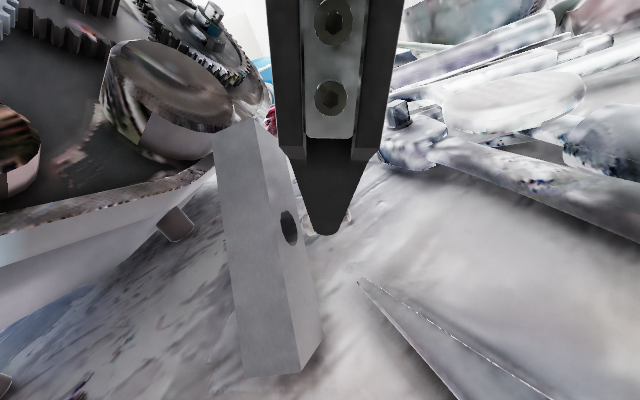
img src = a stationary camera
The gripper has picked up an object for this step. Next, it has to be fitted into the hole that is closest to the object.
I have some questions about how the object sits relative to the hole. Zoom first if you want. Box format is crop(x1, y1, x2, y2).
crop(250, 170, 370, 290)
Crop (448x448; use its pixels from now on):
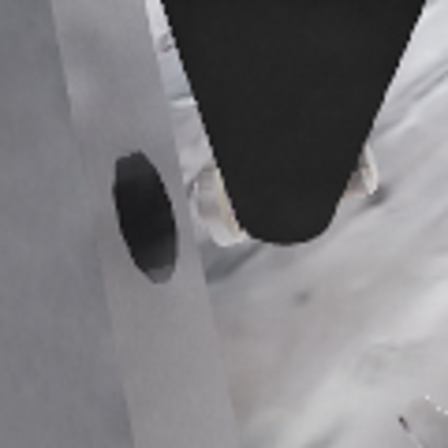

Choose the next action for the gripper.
It's lined up and straight, so push it straight in.
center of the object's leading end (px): (202, 208)
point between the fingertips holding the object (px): (282, 227)
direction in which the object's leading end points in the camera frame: [-0.93, 0.27, 0.26]
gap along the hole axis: 5.9 mm
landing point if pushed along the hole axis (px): (143, 224)
